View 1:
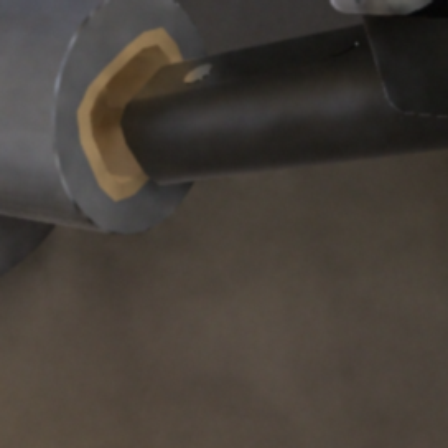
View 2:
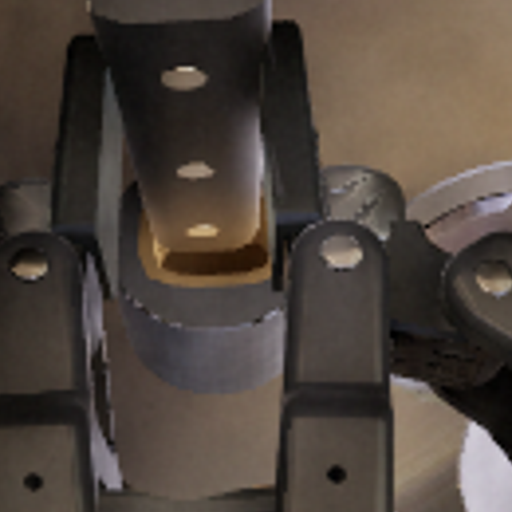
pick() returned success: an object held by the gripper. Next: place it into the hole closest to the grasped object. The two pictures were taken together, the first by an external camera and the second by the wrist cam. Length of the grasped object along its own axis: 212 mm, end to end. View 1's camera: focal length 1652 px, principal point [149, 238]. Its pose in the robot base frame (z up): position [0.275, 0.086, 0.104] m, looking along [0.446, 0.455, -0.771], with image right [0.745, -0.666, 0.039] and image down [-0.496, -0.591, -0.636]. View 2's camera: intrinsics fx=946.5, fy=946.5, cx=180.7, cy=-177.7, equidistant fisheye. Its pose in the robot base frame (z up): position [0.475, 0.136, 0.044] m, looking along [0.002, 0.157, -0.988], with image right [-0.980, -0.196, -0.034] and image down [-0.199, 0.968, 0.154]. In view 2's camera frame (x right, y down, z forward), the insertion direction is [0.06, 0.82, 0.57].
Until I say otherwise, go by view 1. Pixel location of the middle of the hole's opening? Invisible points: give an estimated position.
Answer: [138, 113]

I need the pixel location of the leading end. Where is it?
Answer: [165, 123]

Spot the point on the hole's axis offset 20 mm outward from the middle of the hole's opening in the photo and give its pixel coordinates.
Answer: [210, 121]

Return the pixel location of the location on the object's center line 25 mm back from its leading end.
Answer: [246, 109]

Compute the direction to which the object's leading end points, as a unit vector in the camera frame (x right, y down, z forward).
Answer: [-0.66, 0.06, 0.75]

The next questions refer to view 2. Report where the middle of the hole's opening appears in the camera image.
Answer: [213, 234]

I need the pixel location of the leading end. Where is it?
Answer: [204, 212]

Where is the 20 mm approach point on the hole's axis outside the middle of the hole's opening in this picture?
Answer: [210, 191]

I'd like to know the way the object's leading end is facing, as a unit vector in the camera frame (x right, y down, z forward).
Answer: [0.06, 0.66, 0.75]

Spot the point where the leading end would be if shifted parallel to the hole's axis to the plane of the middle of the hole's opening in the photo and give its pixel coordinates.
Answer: [205, 222]

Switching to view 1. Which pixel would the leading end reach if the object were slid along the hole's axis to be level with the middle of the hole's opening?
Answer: [149, 121]

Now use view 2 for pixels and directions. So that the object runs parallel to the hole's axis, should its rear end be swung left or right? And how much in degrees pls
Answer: right, 1°

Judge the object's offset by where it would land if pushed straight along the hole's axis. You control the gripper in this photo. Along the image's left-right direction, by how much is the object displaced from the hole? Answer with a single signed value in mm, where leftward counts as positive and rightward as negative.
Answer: +1.8 mm

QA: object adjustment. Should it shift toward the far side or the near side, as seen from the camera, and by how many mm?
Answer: Near side, 3.8 mm

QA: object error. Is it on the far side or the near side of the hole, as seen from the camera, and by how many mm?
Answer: Far side, 3.8 mm

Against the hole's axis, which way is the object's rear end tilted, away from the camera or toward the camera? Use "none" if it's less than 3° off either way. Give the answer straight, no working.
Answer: toward
